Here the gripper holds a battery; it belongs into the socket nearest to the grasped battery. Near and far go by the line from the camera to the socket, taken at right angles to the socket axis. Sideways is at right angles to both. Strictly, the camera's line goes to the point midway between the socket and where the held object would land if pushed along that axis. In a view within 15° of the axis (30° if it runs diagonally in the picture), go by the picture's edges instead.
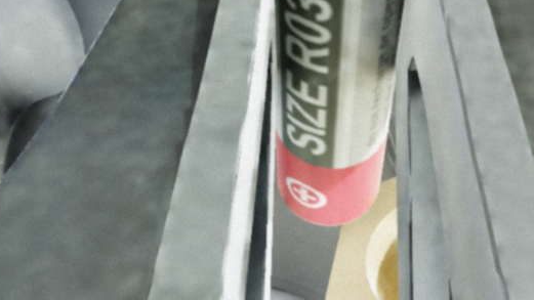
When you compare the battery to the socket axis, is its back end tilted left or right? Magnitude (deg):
14 degrees right

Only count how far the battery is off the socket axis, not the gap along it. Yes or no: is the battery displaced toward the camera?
No

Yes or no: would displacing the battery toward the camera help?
Yes

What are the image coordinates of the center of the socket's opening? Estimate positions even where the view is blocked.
[431, 259]

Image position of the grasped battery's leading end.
[328, 185]

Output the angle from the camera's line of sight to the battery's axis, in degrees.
26

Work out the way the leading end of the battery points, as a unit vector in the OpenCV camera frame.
[0.02, 0.59, 0.81]

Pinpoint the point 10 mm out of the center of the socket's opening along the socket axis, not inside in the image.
[414, 220]

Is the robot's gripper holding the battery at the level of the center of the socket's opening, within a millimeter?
no

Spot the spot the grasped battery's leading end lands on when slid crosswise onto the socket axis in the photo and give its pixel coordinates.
[416, 226]

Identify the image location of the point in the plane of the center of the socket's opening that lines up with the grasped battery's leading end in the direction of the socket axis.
[347, 219]
